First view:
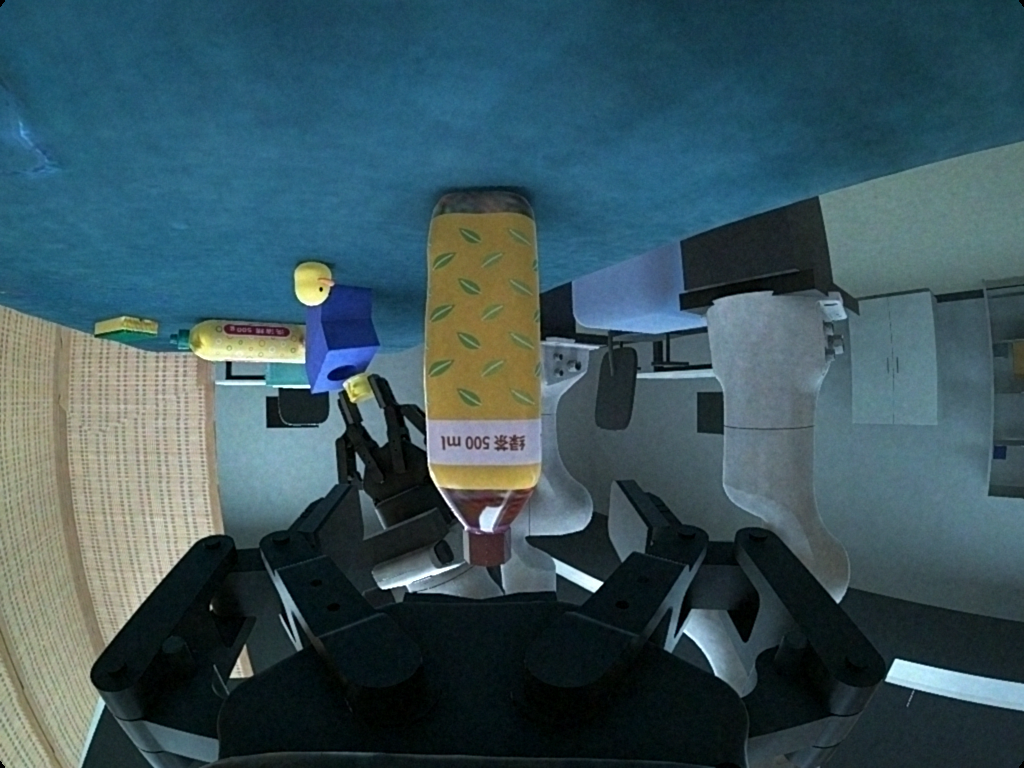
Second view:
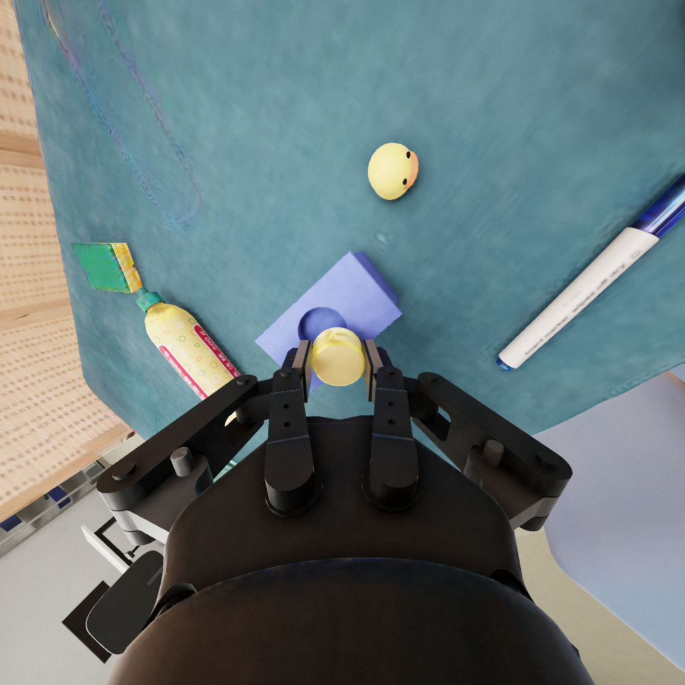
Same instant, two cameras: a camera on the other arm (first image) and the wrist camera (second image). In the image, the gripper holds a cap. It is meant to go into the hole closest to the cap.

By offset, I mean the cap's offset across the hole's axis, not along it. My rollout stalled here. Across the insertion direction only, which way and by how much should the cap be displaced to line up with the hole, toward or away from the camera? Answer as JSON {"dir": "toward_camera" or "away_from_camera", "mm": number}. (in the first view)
{"dir": "toward_camera", "mm": 5.6}
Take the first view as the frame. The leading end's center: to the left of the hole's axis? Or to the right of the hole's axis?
Right
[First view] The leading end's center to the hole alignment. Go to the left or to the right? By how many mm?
Left, 14.0 mm
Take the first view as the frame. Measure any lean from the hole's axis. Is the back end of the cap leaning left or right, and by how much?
Right, 4.5°
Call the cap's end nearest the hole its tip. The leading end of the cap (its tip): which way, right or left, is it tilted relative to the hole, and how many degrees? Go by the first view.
Left, 4.5°
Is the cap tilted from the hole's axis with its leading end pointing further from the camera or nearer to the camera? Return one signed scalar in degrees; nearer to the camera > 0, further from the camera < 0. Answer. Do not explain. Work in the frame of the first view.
8.1
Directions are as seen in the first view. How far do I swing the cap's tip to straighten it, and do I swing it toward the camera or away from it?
8.1°, away from the camera
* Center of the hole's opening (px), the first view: (342,373)
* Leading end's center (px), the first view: (357,378)
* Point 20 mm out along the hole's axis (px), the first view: (347,389)
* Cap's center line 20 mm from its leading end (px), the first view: (363,395)
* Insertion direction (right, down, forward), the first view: [-0.40, -0.88, 0.27]
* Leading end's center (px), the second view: (337,349)
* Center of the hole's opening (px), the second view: (322,331)
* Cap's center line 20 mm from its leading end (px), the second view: (338,363)
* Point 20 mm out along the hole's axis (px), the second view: (321,337)
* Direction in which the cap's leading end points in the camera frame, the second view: [-0.04, -0.40, 0.92]
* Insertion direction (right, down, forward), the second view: [-0.03, -0.24, 0.97]
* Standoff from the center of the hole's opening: 9.1 mm
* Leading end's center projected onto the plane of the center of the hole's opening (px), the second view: (337,346)
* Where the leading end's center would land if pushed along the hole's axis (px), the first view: (354,371)
